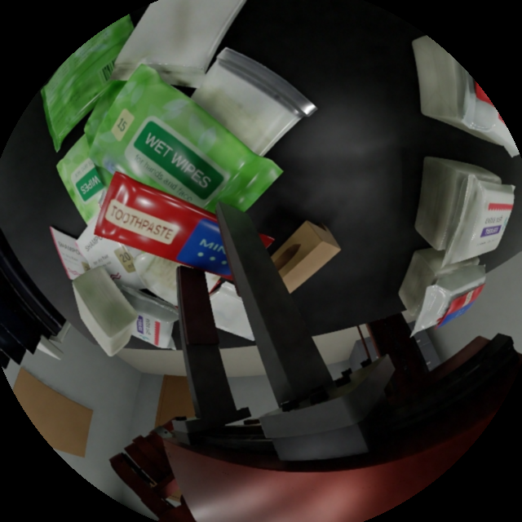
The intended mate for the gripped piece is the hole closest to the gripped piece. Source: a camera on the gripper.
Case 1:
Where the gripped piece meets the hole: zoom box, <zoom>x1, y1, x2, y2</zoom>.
<zoom>30, 60, 350, 380</zoom>
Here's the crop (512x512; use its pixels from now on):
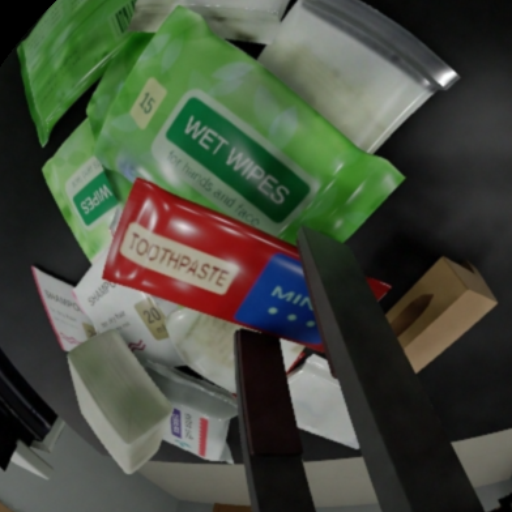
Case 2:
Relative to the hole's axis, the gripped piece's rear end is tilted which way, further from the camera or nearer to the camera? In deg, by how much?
further, 9°
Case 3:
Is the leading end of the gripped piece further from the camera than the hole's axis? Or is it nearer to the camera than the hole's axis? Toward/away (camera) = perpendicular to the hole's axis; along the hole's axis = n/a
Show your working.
Leading end at x=356, y=322, hole at x=395, y=328
Gap along the axis ≈ 20.7 mm
Pushed straight in, it lands at x=386, y=326
Its miss has a component of 9.0 px further from the camera
Scale that way ≈ 1.6 px/mm
Offset = 9.0 / 1.6 = 5.6 mm
Final answer: further
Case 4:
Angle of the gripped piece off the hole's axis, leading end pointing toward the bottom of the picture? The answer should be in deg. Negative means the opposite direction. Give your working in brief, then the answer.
Leading end at x=356, y=322
50 mm back along its center line: x=250, y=284
If it were straight, that would be at x=252, y=308
The difference has a component of 23.5 px toward the top of the picture
At about 2.84 px/mm, that's 23.5 / 2.84 = 8.3 mm
Its rear end leans asin(8.3 / 50) = 10° that way, so its leading end points toward the bottom of the picture
Final answer: 10
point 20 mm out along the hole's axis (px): x=367, y=324
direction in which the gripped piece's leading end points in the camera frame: [0.76, 0.28, 0.59]
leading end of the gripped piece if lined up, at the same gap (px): x=365, y=324
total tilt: 13°
